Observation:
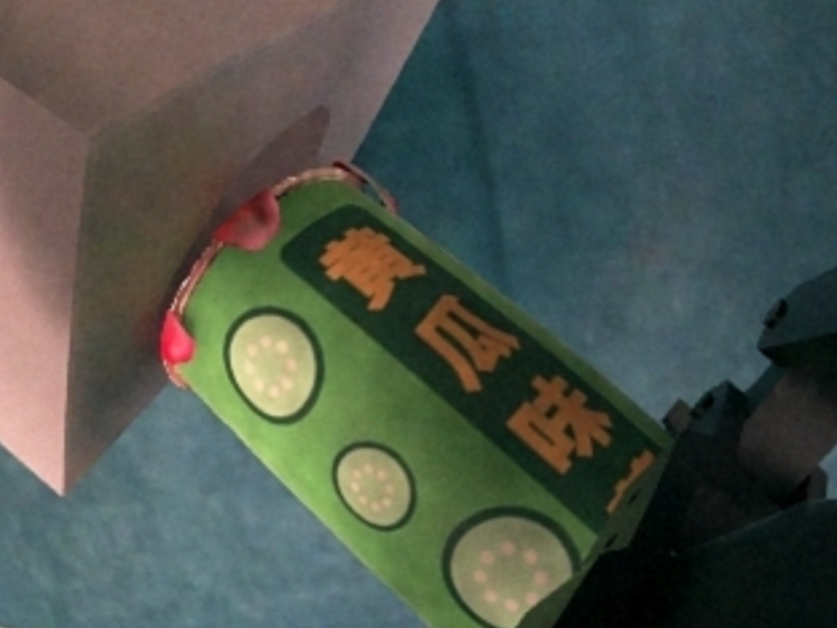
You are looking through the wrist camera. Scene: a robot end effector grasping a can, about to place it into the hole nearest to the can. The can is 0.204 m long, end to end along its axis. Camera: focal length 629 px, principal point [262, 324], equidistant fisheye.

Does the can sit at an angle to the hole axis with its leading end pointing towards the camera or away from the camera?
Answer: Away
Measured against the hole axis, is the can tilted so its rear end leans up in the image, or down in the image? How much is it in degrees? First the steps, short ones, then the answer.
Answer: Leading end at [273, 281]
50 mm back along its center line: [424, 413]
If it were straight, that would be at [434, 400]
The difference has a component of 13.9 px down in the image
At about 4.25 px/mm, that's 13.9 / 4.25 = 3.3 mm
Its rear end leans asin(3.3 / 50) = 4° that way, so its leading end points up in the image
Answer: 4 degrees down
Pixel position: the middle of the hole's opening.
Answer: [247, 227]
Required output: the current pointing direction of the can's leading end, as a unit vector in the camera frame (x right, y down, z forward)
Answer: [-0.66, -0.61, 0.43]
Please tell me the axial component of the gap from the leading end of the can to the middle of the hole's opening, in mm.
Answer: 12.9
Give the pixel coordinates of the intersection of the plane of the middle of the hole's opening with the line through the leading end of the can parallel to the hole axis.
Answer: [232, 252]
